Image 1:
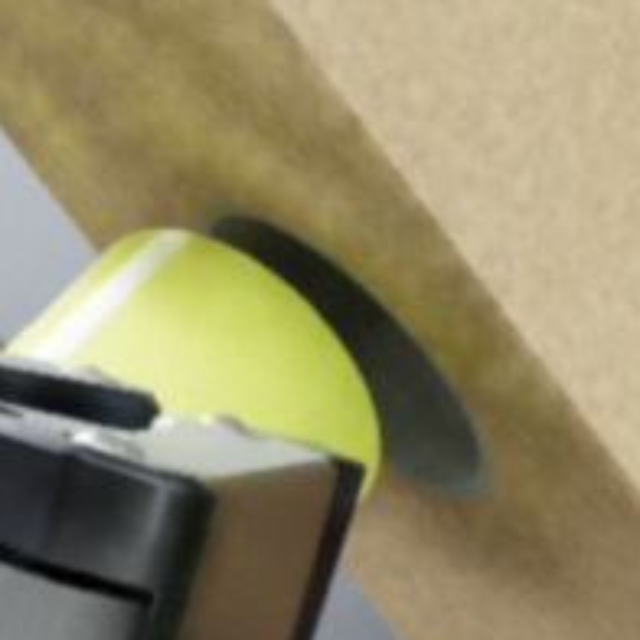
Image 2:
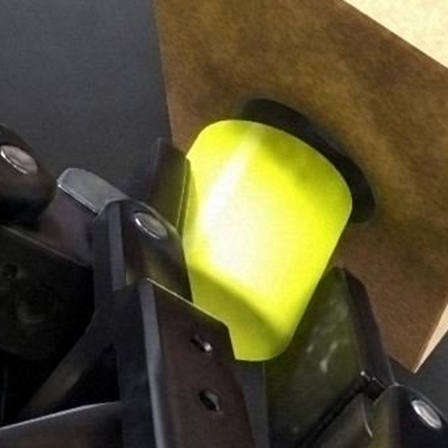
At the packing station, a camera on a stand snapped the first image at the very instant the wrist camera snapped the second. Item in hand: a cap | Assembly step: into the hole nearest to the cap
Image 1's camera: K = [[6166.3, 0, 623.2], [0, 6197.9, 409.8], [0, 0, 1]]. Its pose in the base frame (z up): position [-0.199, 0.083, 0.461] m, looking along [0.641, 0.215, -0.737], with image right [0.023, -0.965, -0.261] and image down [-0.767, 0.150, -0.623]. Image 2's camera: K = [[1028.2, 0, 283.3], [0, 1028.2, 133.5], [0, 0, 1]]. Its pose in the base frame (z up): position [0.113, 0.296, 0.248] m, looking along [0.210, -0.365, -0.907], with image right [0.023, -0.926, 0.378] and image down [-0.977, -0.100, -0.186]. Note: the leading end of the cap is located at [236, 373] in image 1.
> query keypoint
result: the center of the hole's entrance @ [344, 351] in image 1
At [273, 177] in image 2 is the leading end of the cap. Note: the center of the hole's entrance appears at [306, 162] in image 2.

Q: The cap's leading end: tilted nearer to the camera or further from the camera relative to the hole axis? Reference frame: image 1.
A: further
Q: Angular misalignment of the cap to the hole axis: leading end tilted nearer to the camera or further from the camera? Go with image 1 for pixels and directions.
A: further
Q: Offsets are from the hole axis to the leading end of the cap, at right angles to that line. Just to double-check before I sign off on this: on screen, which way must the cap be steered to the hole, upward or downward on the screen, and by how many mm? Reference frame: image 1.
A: Downward, 5.3 mm
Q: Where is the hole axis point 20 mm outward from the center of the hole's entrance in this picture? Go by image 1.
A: [188, 508]
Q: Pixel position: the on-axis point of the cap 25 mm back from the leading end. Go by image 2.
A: [213, 291]
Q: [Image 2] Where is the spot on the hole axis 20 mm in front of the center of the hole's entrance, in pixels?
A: [237, 237]
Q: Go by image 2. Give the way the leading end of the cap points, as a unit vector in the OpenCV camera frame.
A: [0.40, -0.74, 0.55]
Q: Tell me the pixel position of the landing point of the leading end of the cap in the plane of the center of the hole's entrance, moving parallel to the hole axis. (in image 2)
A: [302, 145]
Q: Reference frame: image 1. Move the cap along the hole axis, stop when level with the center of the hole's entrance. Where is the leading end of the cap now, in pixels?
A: [303, 306]
